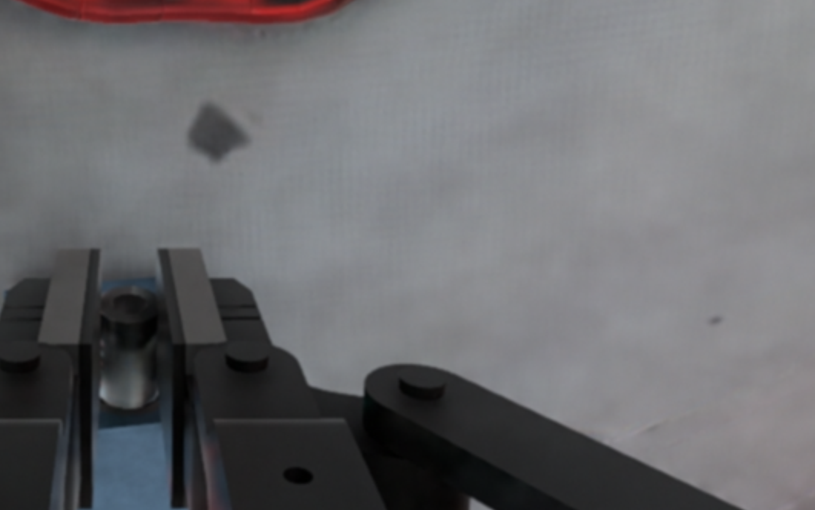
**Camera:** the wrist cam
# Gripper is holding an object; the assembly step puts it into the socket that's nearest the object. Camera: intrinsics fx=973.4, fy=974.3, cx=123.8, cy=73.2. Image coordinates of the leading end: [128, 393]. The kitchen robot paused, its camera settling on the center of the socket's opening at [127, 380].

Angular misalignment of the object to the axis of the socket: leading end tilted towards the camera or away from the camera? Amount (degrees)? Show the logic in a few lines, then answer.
If it were straight, the object would be seen about 52° from end-on
It's seen about 51° from end-on
Its tail end leans 52 - 51 = 1° towards the camera, so its leading end points away from the camera
=> 1° away

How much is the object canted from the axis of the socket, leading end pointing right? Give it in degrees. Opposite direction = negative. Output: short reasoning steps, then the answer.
Leading end at [128, 393]
10 mm back along its center line: [128, 342]
If it were straight, that would be at [128, 341]
The difference has a component of 0.2 px right
At about 6.28 px/mm, that's 0.2 / 6.28 = 0.0 mm
Its tail end leans asin(0.0 / 10) = 0° that way
=> 0

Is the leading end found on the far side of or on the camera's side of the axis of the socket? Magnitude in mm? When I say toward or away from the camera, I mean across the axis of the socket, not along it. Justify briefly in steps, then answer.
Leading end at [128, 393], socket at [127, 380]
Gap along the axis ≈ 1.6 mm
Pushed straight in, it lands at [128, 402]
Its miss has a component of 21.5 px towards the camera
Scale that way ≈ 3.92 px/mm
Offset = 21.5 / 3.92 = 5.5 mm
=> 5.5 mm to the camera's side
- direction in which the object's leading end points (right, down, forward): [0.00, 0.94, 0.35]
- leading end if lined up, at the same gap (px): [127, 372]
